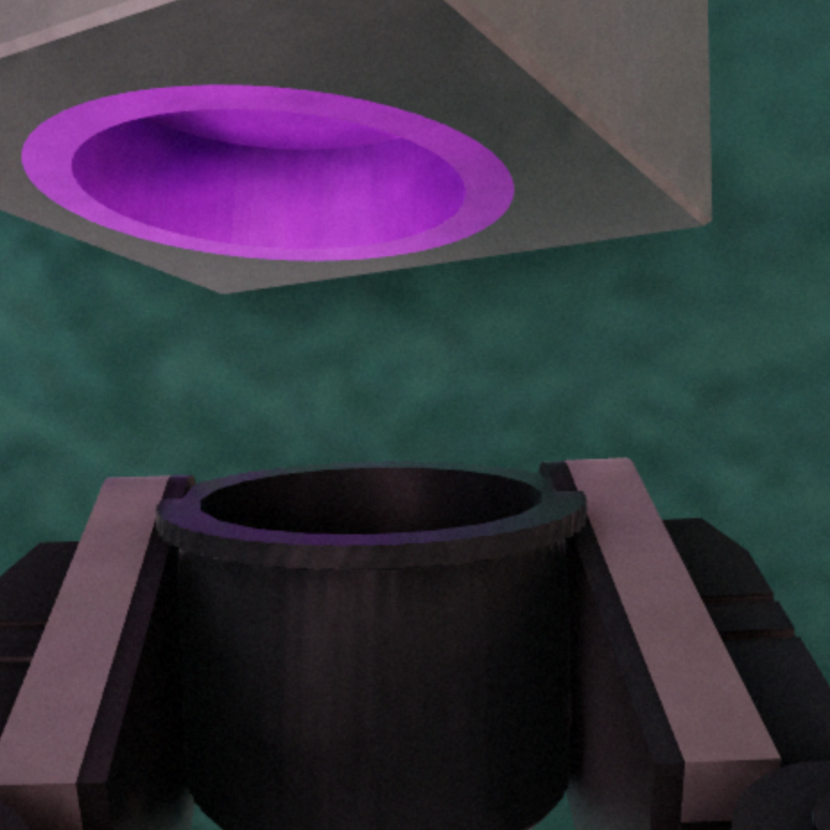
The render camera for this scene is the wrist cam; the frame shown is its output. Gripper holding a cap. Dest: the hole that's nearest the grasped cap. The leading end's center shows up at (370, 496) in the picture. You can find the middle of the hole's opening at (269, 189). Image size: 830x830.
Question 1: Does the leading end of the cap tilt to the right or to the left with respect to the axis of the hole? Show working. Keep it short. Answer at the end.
Leading end at (370, 496)
20 mm back along its center line: (377, 758)
If it were straight, that would be at (357, 779)
The difference has a component of 24.0 px to the right
At about 13.68 px/mm, that's 24.0 / 13.68 = 1.8 mm
Its tail end leans asin(1.8 / 20) = 5° that way, so its leading end points to the left
Answer: Left
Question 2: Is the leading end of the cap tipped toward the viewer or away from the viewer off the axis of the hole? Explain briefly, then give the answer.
If it were straight, the cap would be seen about 84° from end-on
It's seen about 101° from end-on
Its tail end leans 101 - 84 = 17° away from the viewer, so its leading end points toward the viewer
Answer: Toward
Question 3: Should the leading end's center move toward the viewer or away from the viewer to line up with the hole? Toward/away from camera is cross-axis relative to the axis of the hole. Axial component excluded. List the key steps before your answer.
Leading end at (370, 496), hole at (269, 189)
Gap along the axis ≈ 25.8 mm
Pushed straight in, it lands at (384, 170)
Its miss has a component of 25.5 px toward the viewer
Scale that way ≈ 4.32 px/mm
Offset = 25.5 / 4.32 = 5.9 mm
Answer: Away
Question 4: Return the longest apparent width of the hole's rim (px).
395
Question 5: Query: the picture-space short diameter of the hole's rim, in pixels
136
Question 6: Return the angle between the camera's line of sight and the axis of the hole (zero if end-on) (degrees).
70
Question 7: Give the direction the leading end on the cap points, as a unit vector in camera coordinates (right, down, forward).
[-0.03, -1.00, -0.06]
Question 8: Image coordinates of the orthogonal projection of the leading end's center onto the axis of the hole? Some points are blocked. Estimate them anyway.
(248, 497)
